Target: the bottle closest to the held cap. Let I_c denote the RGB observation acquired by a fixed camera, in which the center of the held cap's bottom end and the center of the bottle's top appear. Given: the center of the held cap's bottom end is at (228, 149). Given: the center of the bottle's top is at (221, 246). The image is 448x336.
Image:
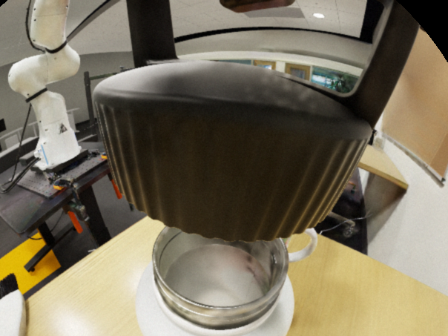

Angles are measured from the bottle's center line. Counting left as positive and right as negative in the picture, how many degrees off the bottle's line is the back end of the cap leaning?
-4°
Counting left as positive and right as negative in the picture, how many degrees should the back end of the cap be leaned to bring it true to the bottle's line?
4°
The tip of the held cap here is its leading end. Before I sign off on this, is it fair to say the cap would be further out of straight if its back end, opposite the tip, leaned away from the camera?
No
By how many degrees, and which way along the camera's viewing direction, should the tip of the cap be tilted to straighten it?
10° toward the camera
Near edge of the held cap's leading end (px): (218, 243)
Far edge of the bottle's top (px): (224, 206)
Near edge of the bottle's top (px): (214, 311)
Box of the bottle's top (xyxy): [151, 206, 289, 310]
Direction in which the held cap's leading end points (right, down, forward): [-0.04, 0.68, 0.73]
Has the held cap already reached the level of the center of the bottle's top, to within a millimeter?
No
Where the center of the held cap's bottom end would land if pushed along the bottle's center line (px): (220, 246)
